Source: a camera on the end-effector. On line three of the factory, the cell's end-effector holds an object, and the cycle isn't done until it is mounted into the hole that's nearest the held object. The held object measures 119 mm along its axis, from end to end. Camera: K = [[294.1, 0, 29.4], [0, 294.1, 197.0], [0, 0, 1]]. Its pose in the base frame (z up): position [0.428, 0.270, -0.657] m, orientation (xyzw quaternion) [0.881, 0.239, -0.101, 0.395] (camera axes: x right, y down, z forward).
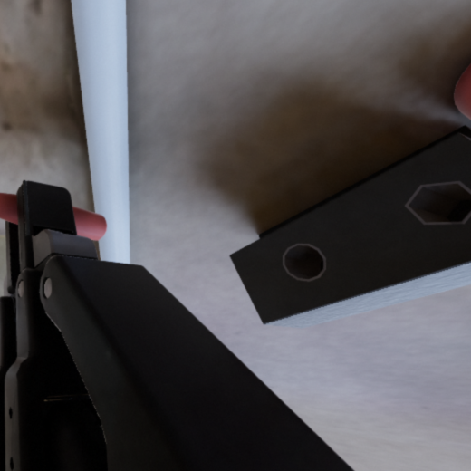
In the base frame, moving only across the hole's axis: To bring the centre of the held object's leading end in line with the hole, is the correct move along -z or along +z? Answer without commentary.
+z
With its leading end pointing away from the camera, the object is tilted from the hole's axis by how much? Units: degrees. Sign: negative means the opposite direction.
-1.1
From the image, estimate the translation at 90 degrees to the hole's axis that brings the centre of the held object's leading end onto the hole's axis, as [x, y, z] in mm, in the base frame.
[1.9, 10.4, 4.3]
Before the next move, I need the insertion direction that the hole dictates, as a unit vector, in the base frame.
[0.91, 0.00, -0.41]
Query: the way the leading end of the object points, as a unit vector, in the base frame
[0.93, -0.02, -0.36]
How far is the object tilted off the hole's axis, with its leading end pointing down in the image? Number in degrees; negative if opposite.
+3.1
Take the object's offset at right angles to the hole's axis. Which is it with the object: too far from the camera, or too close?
Too far from the camera, 11.1 mm.
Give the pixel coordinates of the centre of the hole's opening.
[303, 261]
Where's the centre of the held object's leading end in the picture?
[102, 228]
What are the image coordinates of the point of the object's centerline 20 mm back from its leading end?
[62, 218]
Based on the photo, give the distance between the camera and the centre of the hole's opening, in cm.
21.5 cm
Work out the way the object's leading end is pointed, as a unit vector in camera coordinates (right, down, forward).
[0.93, 0.25, 0.26]
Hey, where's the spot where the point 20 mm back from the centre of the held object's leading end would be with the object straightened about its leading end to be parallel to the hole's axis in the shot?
[62, 221]
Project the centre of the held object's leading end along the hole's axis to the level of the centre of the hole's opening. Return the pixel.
[279, 261]
